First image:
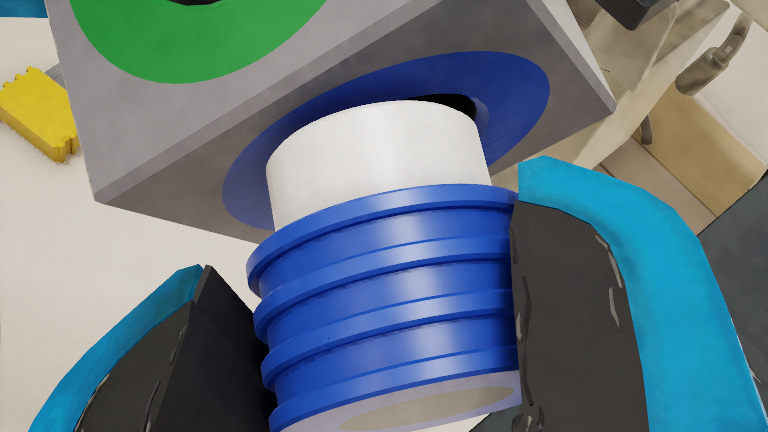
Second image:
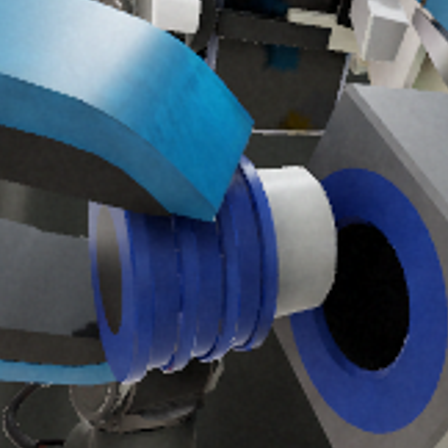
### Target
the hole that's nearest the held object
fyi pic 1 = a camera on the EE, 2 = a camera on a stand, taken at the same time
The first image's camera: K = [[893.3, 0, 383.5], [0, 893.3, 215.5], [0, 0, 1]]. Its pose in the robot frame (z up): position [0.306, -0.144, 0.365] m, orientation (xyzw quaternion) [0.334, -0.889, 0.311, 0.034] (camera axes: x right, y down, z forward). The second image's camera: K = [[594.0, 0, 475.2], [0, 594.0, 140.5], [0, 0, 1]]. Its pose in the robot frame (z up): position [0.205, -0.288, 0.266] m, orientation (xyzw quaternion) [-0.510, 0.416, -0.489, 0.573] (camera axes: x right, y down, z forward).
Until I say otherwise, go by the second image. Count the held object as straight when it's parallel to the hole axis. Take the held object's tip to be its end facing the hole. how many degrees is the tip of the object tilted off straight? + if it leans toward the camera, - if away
+8°

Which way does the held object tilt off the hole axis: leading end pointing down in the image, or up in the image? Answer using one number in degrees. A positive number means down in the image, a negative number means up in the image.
-1

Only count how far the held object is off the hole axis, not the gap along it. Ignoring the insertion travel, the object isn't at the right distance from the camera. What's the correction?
Bring it closer to the camera.

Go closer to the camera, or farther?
Closer.
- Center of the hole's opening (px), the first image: (388, 153)
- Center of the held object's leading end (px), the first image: (371, 151)
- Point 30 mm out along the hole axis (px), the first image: (451, 316)
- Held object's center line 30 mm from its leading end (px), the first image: (412, 345)
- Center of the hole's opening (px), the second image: (355, 297)
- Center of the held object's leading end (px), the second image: (305, 236)
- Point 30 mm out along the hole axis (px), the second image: (224, 327)
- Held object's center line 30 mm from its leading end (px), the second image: (161, 260)
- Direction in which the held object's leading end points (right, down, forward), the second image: [0.75, -0.05, 0.66]
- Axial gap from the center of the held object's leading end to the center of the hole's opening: 5.9 mm
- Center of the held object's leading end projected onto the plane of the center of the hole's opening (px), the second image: (327, 233)
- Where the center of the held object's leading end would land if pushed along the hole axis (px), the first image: (358, 117)
